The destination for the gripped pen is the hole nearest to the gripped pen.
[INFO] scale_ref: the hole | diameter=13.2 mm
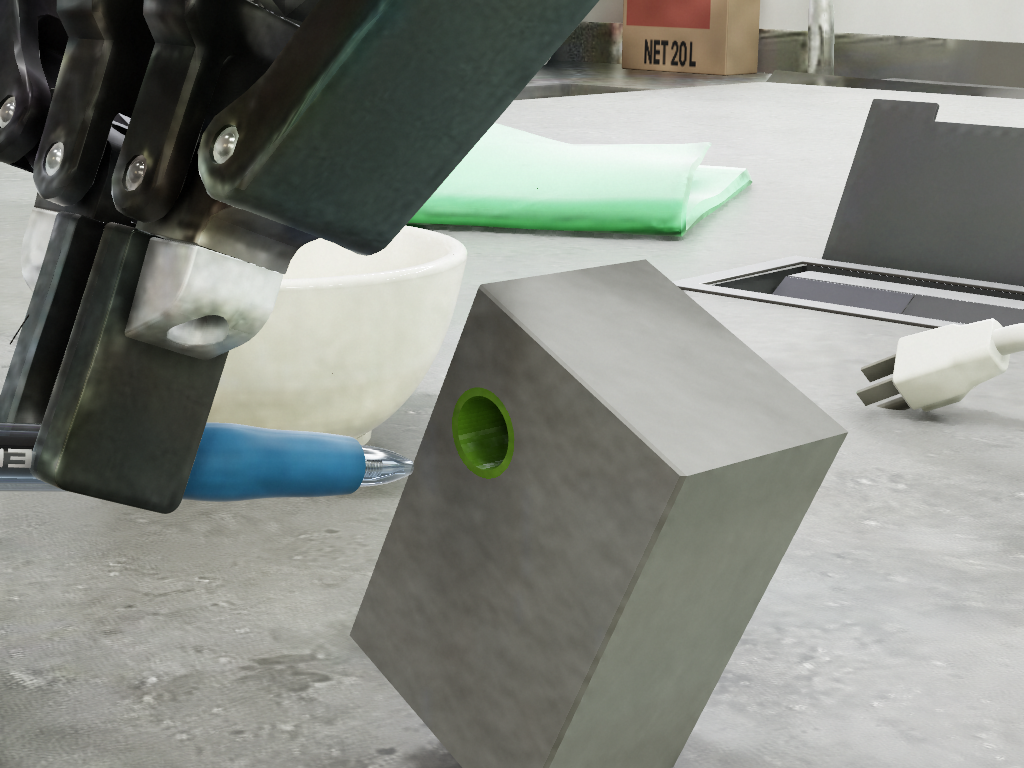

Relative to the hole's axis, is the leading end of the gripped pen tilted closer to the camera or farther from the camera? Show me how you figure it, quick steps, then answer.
If it were straight, the gripped pen would be seen about 52° from end-on
It's seen about 49° from end-on
Its rear end leans 52 - 49 = 3° closer to the camera, so its leading end points farther from the camera
=> Farther

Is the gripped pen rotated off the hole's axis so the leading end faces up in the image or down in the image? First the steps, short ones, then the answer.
Leading end at (408, 466)
50 mm back along its center line: (155, 460)
If it were straight, that would be at (153, 525)
The difference has a component of 62.9 px up in the image
At about 6.67 px/mm, that's 62.9 / 6.67 = 9.4 mm
Its rear end leans asin(9.4 / 50) = 11° that way, so its leading end points down in the image
=> Down

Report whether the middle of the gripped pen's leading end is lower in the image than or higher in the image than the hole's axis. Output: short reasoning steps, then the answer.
Leading end at (408, 466), hole at (482, 433)
Gap along the axis ≈ 17.7 mm
Pushed straight in, it lands at (485, 448)
Its miss has a component of 15.4 px down in the image
Scale that way ≈ 5.72 px/mm
Offset = 15.4 / 5.72 = 2.7 mm
=> Lower

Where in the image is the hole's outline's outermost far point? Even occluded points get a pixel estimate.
(459, 438)

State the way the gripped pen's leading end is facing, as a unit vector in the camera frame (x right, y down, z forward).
[0.72, 0.05, 0.70]

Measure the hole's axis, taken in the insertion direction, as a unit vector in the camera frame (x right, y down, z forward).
[0.73, -0.15, 0.67]
